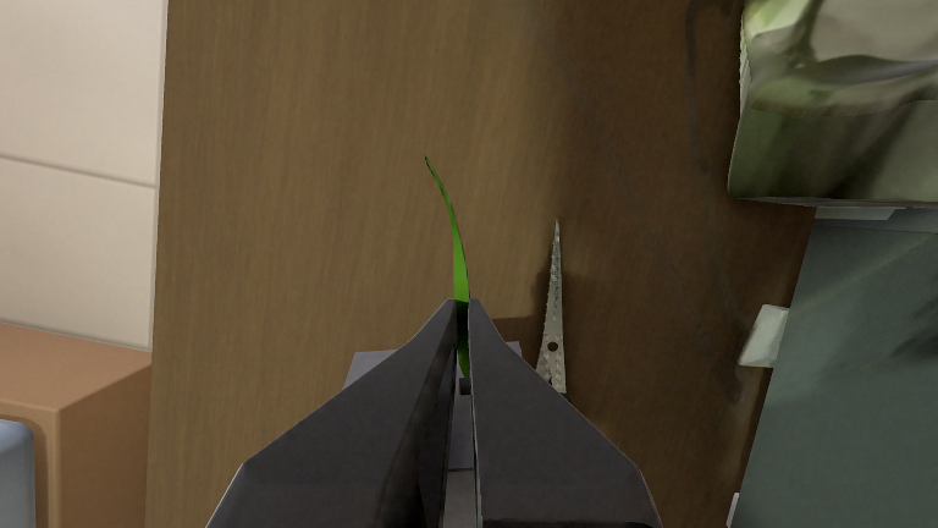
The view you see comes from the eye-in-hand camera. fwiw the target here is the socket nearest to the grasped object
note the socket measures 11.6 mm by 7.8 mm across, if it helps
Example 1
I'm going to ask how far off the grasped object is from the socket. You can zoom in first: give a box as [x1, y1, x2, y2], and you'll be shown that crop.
[400, 300, 530, 430]
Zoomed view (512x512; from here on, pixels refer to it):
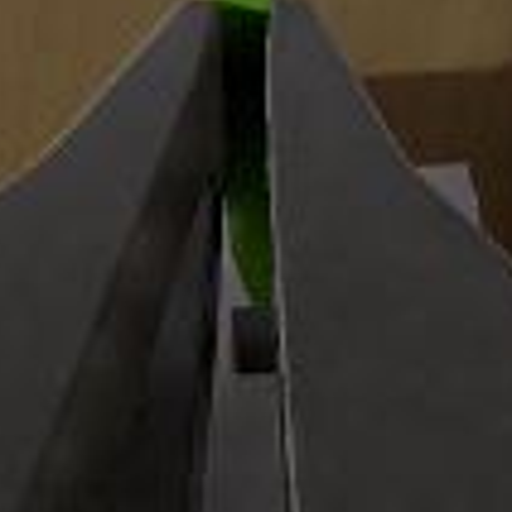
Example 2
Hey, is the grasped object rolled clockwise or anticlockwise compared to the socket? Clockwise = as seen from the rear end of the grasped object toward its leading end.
Clockwise
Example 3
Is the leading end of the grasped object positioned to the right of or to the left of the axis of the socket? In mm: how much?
Left, 2.2 mm
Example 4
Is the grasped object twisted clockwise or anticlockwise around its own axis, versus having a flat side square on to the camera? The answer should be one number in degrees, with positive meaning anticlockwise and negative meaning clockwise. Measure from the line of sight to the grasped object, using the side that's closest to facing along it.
-13
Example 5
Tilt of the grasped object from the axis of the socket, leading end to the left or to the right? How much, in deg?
Left, 1 deg
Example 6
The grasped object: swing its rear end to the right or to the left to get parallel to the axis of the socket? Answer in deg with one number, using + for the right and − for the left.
-1
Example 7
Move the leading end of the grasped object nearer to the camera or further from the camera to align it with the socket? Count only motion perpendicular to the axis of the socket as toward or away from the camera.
Nearer
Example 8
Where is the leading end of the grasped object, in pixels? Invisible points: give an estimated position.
(264, 298)
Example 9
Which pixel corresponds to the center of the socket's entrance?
(291, 337)
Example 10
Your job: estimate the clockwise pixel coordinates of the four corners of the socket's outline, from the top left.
(229, 307), (350, 299), (356, 368), (229, 376)
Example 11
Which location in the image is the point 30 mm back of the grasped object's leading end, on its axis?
(241, 60)
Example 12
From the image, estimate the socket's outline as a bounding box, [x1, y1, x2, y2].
[229, 299, 356, 376]
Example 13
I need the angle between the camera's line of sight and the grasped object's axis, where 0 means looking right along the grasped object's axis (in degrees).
39 deg
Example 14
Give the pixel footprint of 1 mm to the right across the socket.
10.7
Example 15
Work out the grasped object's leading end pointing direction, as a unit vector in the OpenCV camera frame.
[0.06, 0.84, 0.55]
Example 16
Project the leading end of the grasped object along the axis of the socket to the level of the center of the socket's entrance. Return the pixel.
(265, 313)
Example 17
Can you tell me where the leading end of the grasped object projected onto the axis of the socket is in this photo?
(290, 322)
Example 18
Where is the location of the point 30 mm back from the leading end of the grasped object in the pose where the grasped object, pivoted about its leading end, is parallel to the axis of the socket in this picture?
(237, 57)
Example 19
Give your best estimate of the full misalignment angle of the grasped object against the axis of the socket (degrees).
1 deg
